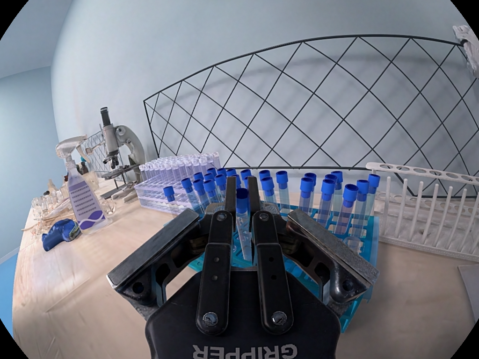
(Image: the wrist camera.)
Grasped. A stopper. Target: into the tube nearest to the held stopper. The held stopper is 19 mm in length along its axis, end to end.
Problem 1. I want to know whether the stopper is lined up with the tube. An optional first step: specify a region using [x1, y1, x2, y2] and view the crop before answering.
[180, 170, 280, 270]
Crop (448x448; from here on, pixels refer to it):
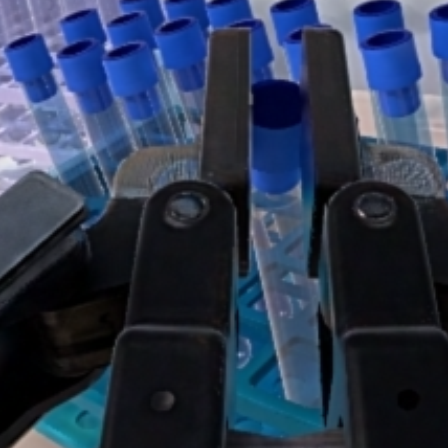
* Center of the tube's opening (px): (275, 195)
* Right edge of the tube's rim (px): (301, 190)
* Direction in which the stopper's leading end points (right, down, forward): [0.00, 0.79, 0.61]
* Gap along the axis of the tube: 3.9 mm
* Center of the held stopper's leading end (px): (274, 177)
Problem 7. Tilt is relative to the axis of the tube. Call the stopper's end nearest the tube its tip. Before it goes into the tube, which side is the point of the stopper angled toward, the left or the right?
It's angled toward the left.
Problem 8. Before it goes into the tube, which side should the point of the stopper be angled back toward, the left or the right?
It should be angled back toward the right.
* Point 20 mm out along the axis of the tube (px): (257, 99)
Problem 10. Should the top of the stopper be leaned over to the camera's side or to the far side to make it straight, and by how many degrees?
To the far side, 19.6 degrees.
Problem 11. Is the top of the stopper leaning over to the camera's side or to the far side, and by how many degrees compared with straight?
To the camera's side, 19.6 degrees.
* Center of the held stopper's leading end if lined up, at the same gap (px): (272, 177)
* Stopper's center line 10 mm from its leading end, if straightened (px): (265, 129)
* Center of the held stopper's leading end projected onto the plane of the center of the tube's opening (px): (278, 195)
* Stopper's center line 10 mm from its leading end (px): (275, 139)
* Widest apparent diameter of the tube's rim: 52 px
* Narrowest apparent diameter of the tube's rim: 25 px
